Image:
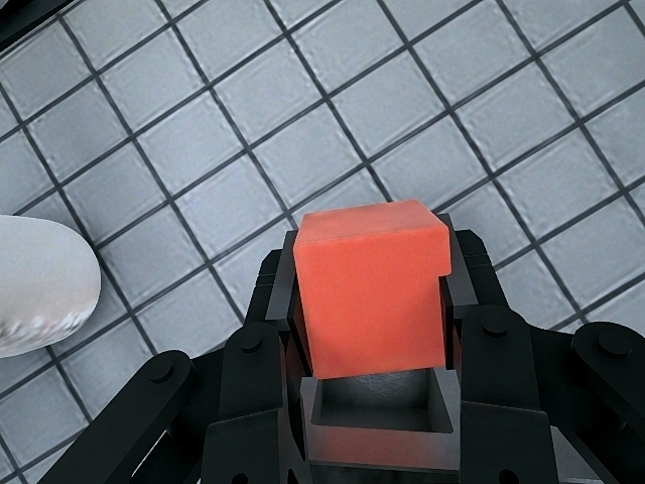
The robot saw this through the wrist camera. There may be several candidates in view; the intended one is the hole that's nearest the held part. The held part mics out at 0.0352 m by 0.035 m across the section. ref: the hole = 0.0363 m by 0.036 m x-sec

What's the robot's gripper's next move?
Swing the held part's tail end 8° to the right and 3° away from the viewer, pivoting on its leading end. Turn it 3° clockwise, as seen from its tail end. Shift the held part 0.6 mm to the right. Then guide it straight in.
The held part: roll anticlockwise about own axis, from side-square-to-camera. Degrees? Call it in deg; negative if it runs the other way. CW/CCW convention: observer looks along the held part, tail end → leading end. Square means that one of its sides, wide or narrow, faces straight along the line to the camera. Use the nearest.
3
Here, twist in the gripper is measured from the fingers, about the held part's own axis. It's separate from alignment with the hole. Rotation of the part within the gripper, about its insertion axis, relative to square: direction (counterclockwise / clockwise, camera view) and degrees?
counterclockwise, 6°
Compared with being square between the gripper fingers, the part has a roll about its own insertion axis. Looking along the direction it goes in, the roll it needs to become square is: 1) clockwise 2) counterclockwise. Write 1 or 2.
1
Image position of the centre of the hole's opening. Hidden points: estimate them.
(378, 388)
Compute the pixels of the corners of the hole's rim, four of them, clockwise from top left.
(322, 354), (430, 360), (454, 433), (310, 424)
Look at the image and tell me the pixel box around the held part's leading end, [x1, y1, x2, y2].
[314, 305, 458, 382]
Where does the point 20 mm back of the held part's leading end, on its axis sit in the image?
(370, 273)
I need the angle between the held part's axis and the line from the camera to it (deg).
61
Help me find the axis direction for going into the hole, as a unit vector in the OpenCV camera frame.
[-0.01, 0.97, 0.24]
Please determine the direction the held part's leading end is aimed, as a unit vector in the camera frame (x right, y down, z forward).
[0.14, 0.95, 0.27]
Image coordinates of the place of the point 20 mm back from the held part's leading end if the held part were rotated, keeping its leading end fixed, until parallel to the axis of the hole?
(381, 271)
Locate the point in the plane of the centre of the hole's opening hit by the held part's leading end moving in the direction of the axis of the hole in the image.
(376, 388)
